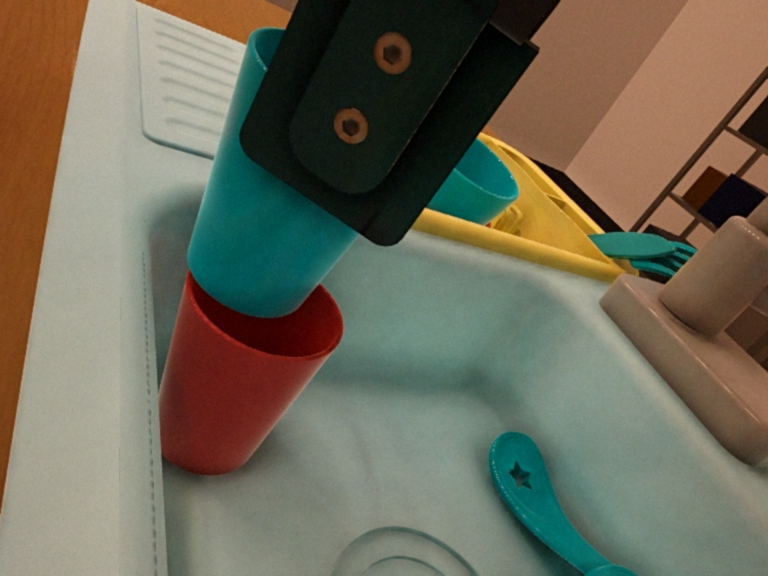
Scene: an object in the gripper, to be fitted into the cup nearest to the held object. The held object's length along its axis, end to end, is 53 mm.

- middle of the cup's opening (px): (269, 299)
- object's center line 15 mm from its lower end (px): (272, 227)
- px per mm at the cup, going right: 4.0
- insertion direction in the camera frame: [-0.46, 0.75, 0.48]
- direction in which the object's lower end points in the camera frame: [-0.50, 0.68, 0.53]
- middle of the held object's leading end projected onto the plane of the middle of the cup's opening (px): (244, 282)

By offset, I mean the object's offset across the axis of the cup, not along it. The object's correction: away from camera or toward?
Toward the camera.

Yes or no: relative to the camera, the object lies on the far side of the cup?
Yes

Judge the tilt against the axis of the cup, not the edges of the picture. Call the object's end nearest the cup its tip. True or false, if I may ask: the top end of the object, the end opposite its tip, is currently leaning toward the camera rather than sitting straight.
True

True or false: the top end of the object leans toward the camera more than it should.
True

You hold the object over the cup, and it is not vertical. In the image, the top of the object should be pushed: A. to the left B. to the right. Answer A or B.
A

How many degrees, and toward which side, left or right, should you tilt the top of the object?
3 degrees, left

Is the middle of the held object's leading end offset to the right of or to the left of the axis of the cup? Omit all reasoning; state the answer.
left
